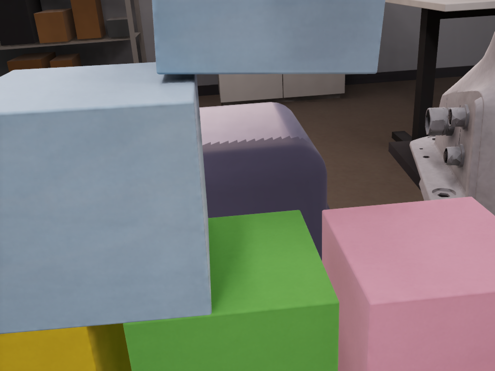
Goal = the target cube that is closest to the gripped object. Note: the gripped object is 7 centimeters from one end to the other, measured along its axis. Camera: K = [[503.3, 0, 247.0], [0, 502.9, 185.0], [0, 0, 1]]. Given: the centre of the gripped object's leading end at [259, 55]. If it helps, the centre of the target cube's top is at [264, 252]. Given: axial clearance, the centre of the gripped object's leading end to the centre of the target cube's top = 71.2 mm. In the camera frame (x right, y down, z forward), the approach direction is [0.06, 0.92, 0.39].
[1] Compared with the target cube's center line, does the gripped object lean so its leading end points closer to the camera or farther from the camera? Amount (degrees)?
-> farther, 1°

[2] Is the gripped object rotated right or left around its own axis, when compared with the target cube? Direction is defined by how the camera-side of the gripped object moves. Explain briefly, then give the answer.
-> Across its leading end, its midline runs from [166, 55] to [350, 55]
Matched to the target cube, that would run from [165, 55] to [349, 54]
So it's rolled about 2° left
=> left

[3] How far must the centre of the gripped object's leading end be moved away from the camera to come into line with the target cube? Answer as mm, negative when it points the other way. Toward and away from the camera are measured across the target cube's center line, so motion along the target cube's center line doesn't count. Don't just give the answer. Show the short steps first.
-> Leading end at [259, 55], target cube at [264, 252]
Gap along the axis ≈ 71.2 mm
Pushed straight on, it lands at [267, 223]
Its miss has a component of 29.0 px farther from the camera
Scale that way ≈ 1.19 px/mm
Offset = 29.0 / 1.19 = 24.4 mm
=> -24.4

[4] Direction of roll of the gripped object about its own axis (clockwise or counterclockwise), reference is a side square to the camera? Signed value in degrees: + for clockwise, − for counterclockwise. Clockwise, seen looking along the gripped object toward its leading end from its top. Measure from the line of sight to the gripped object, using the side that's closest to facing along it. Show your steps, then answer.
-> Across its leading end, its midline runs from [166, 55] to [350, 55]
Square to the camera, that would run from [167, 53] to [352, 56]
So it's rolled about 5° counterclockwise
=> -5

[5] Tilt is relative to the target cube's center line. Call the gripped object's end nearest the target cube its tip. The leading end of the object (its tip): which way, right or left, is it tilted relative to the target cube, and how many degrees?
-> Left, 4°

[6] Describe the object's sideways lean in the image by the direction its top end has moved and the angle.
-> Right, 4°
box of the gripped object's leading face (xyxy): [156, 41, 377, 74]
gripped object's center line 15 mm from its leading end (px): [260, 13]
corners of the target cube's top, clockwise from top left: [208, 216], [300, 208], [341, 302], [212, 315]
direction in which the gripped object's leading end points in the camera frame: [-0.01, 0.91, 0.41]
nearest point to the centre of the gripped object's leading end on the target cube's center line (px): [255, 67]
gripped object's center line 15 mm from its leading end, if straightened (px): [257, 13]
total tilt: 4°
